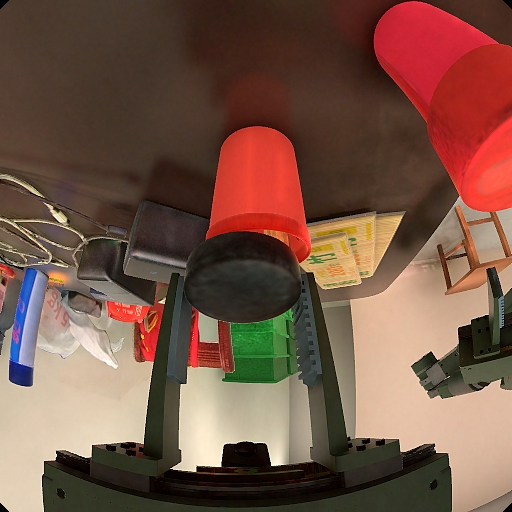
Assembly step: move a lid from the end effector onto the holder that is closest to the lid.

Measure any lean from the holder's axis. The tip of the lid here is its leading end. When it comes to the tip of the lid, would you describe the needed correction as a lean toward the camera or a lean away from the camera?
Toward

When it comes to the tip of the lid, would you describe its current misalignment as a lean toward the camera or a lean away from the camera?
Away

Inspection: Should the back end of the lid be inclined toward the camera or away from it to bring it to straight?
The back end should be inclined 20° away from the camera.

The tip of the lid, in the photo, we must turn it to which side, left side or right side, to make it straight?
right

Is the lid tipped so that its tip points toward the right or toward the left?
Its tip points toward the left.

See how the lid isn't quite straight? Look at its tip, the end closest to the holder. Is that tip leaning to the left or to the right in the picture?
Left

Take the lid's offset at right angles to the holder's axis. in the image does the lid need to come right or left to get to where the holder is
right
